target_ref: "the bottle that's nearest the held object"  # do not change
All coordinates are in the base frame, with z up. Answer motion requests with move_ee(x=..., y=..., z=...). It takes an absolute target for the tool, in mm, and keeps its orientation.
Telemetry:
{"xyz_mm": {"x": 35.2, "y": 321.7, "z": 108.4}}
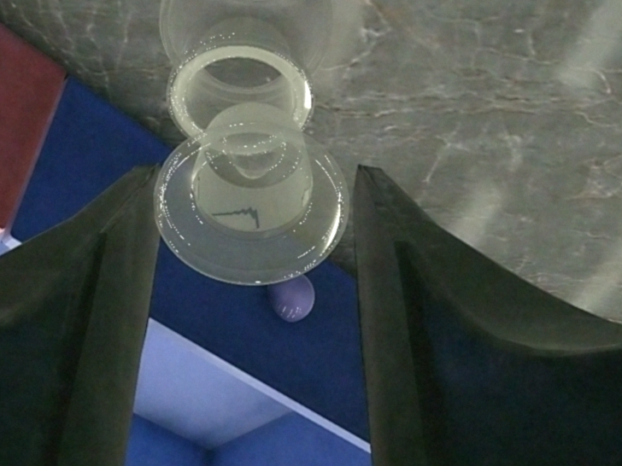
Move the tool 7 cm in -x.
move_ee(x=-34.8, y=321.7, z=108.4)

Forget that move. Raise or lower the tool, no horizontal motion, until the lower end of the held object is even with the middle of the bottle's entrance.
move_ee(x=35.2, y=321.7, z=97.2)
